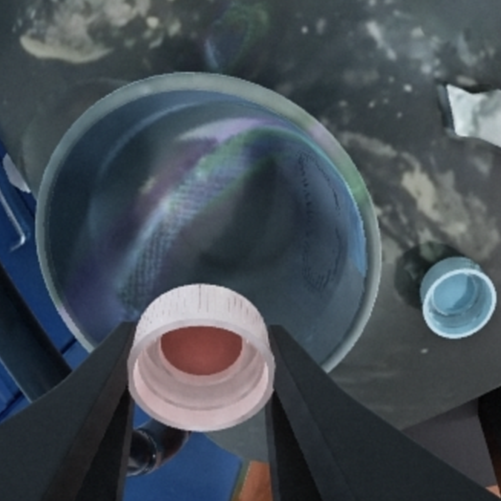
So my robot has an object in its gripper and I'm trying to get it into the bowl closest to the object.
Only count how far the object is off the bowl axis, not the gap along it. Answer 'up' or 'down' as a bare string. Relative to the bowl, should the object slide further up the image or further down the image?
up

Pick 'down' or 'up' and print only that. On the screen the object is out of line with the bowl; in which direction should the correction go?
up

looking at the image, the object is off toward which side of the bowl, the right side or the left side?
the right side

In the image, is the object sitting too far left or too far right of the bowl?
Right

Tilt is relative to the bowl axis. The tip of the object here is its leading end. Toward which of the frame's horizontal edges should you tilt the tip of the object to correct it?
Toward the bottom edge

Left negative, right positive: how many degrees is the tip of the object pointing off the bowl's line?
-15°

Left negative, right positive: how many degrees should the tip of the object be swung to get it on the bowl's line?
15°
